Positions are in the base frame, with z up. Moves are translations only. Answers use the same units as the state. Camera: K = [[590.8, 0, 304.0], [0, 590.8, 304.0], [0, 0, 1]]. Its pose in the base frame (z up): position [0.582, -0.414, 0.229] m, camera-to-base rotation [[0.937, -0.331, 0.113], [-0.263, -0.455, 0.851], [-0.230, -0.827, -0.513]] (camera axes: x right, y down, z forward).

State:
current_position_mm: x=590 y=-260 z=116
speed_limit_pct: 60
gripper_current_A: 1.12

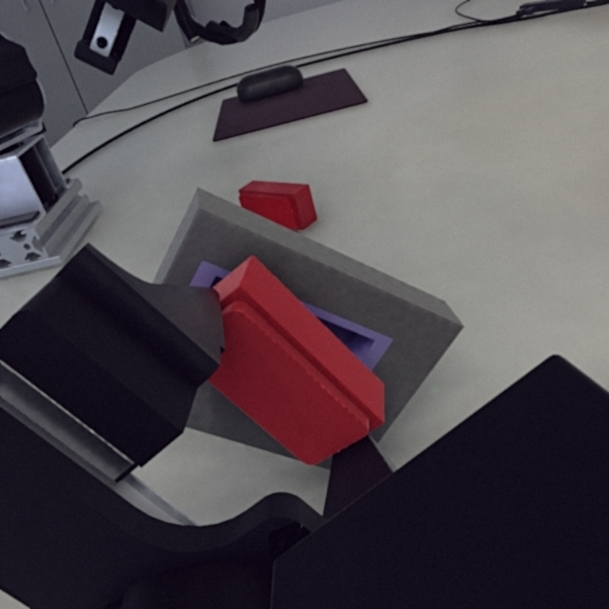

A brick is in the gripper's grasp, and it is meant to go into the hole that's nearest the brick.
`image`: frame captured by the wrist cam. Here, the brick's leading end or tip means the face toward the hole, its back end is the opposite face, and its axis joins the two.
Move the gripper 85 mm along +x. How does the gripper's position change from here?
x=85 y=0 z=0
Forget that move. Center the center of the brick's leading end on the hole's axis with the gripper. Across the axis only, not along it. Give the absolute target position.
x=587 y=-260 z=108
